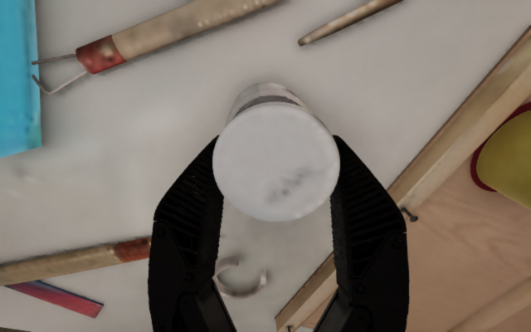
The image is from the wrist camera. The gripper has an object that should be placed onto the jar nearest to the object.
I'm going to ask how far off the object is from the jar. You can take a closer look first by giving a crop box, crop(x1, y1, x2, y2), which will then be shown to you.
crop(200, 80, 390, 270)
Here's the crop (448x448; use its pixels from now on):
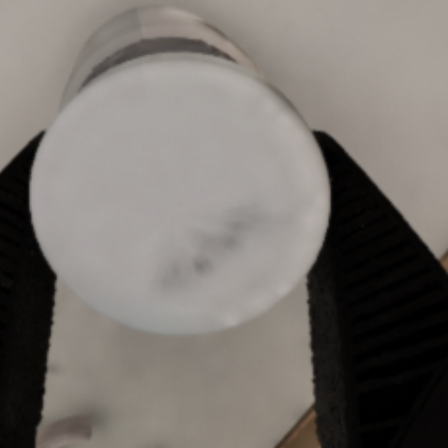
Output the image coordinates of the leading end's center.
(178, 195)
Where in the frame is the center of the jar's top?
(170, 151)
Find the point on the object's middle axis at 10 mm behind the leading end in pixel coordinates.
(175, 215)
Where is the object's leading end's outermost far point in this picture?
(203, 309)
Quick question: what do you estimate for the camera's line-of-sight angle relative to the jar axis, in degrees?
22 degrees
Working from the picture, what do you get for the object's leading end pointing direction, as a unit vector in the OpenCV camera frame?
[0.09, -0.41, 0.91]
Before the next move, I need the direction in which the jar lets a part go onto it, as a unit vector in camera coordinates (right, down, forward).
[-0.06, -0.45, 0.89]
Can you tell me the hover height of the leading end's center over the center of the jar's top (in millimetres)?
20.1 mm
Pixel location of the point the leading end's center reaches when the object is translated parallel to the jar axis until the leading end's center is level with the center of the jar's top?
(170, 159)
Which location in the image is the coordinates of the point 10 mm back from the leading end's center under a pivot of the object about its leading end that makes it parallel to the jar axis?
(183, 217)
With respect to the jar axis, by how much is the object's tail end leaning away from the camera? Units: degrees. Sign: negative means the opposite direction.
-5
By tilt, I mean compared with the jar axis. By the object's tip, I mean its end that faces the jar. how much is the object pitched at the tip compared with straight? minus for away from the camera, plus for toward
-5°
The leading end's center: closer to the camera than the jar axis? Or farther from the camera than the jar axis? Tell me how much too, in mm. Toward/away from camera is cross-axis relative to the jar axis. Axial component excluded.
farther, 2.1 mm
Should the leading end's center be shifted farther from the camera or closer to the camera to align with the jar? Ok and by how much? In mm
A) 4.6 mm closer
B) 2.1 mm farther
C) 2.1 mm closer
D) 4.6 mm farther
C
